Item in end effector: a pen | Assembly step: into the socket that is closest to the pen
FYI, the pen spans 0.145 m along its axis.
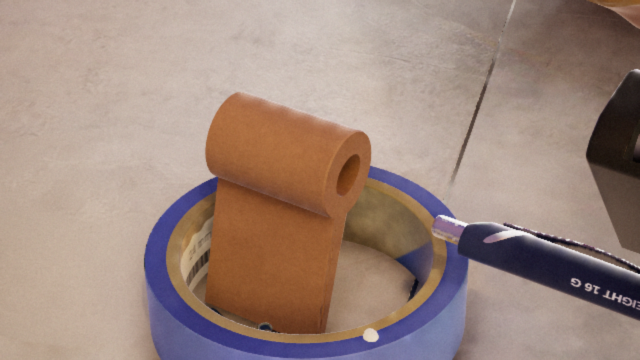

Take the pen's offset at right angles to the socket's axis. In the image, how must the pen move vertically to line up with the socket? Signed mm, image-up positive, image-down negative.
+5 mm
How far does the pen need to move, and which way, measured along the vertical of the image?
5 mm toward the top
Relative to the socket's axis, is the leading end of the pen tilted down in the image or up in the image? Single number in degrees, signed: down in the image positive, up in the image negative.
0
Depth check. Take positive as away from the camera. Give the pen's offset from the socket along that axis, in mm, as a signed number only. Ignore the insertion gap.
+1
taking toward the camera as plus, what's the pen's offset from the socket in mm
-1 mm
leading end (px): [434, 224]
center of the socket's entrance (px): [348, 175]
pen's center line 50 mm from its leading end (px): [603, 285]
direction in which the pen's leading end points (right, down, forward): [-0.85, -0.31, 0.43]
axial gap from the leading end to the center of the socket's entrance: 29 mm
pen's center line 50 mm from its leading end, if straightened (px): [603, 284]
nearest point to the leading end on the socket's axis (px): [438, 206]
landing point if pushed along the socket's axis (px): [344, 192]
